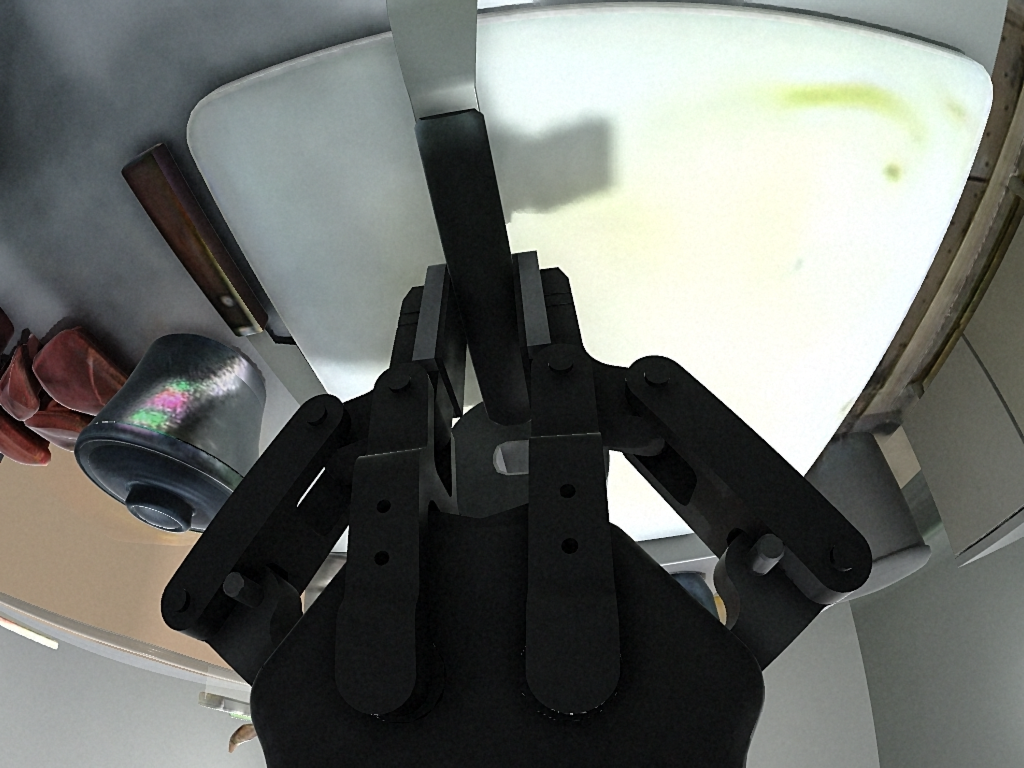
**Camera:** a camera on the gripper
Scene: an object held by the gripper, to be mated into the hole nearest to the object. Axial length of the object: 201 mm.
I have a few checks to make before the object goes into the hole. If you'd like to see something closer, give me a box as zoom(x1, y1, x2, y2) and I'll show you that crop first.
zoom(330, 240, 630, 540)
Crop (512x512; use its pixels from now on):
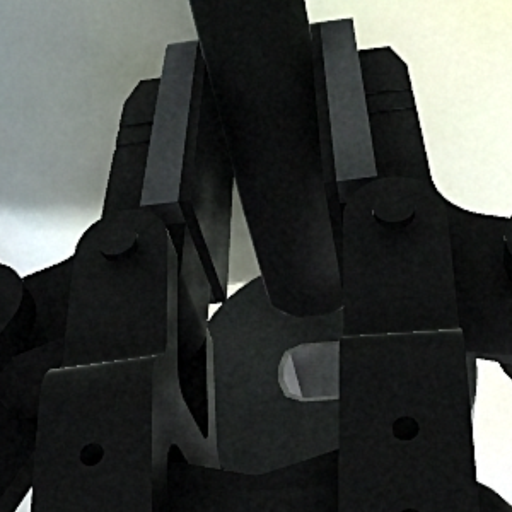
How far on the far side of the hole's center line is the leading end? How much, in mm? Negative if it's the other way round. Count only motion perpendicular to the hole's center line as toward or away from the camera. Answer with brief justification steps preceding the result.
Leading end at [313, 302], hole at [329, 370]
Gap along the axis ≈ 13.2 mm
Pushed straight in, it lands at [321, 337]
Its miss has a component of 33.8 px away from the camera
Scale that way ≈ 4.07 px/mm
Offset = 33.8 / 4.07 = 8.3 mm
=> 8.3
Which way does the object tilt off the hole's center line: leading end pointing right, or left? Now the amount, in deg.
1° right
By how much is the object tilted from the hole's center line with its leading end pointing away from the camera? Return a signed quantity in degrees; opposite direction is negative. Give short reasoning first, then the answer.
Leading end at [313, 302]
50 mm back along its center line: [269, 104]
If it were straight, that would be at [276, 117]
The difference has a component of 15.3 px away from the camera
At about 4.25 px/mm, that's 15.3 / 4.25 = 3.6 mm
Its rear end leans asin(3.6 / 50) = 4° that way, so its leading end points towards the camera
=> -4
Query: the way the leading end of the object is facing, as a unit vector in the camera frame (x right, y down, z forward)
[0.14, 0.67, 0.73]
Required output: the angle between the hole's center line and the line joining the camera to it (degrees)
30
